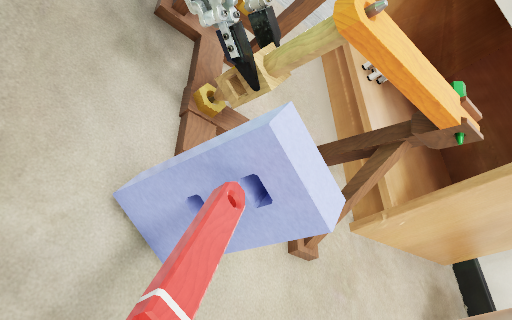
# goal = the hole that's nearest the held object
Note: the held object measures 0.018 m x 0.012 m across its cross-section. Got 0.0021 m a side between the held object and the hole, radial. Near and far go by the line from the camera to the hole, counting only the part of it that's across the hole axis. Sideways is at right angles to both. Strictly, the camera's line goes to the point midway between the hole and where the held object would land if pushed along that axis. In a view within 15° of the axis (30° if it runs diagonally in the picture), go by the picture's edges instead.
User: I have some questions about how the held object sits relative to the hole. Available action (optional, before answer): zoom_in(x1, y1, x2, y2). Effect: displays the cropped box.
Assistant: zoom_in(160, 120, 330, 290)
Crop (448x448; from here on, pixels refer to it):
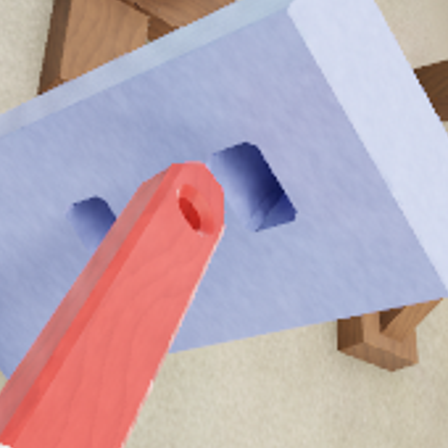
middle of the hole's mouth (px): [250, 188]
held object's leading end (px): [194, 185]
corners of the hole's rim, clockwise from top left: [200, 157], [253, 138], [301, 219], [248, 234]
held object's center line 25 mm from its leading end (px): [162, 242]
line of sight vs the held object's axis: 31°
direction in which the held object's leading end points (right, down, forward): [0.20, -0.37, 0.91]
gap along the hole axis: 12.3 mm

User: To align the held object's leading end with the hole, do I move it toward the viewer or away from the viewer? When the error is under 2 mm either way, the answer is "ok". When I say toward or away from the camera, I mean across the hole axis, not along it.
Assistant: ok

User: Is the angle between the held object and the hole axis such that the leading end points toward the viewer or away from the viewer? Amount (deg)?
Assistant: 14° away

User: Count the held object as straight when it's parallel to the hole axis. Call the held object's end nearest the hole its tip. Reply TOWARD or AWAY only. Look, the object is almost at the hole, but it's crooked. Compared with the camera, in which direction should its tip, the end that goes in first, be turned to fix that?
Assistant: TOWARD

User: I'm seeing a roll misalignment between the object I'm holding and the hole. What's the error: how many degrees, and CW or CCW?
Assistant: 6° CCW

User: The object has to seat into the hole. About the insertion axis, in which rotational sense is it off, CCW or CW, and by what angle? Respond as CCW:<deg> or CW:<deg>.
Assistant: CCW:6

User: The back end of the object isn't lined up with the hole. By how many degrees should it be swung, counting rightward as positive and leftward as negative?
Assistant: -7°

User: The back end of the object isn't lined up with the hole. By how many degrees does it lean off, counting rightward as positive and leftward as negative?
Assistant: +7°
